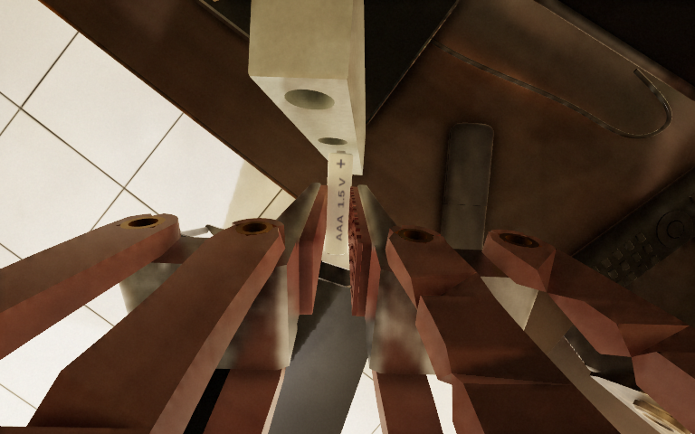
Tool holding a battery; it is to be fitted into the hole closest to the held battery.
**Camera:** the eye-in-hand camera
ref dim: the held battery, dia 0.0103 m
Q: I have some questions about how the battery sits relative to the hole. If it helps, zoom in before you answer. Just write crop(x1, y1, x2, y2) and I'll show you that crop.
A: crop(270, 110, 420, 260)
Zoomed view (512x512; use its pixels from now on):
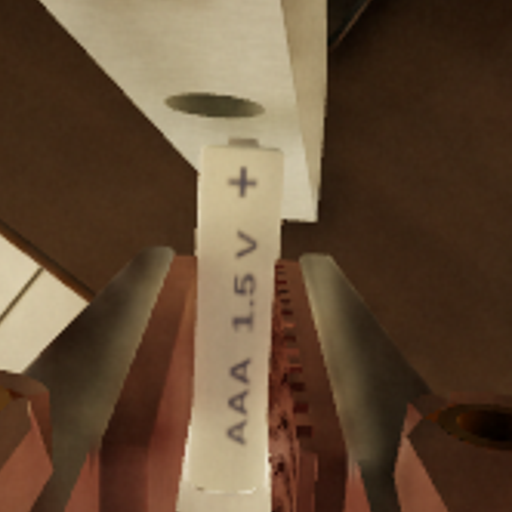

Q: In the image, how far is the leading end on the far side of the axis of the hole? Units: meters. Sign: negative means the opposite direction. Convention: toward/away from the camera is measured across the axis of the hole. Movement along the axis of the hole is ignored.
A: 0.0021

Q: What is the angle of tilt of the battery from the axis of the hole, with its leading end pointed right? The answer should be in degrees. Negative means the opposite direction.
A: -1

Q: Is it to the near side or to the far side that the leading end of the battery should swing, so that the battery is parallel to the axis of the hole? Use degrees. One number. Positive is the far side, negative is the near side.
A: 8

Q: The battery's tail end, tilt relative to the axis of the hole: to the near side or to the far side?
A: Far side
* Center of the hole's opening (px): (215, 106)
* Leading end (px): (243, 138)
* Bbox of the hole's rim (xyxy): [164, 93, 265, 118]
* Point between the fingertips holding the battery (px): (233, 336)
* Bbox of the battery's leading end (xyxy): [201, 134, 285, 141]
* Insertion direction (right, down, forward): [0.07, -1.00, -0.06]
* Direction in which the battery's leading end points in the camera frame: [0.06, -0.98, -0.20]
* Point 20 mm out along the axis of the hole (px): (204, 275)
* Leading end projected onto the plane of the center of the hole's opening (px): (245, 113)
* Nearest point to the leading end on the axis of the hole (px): (213, 132)
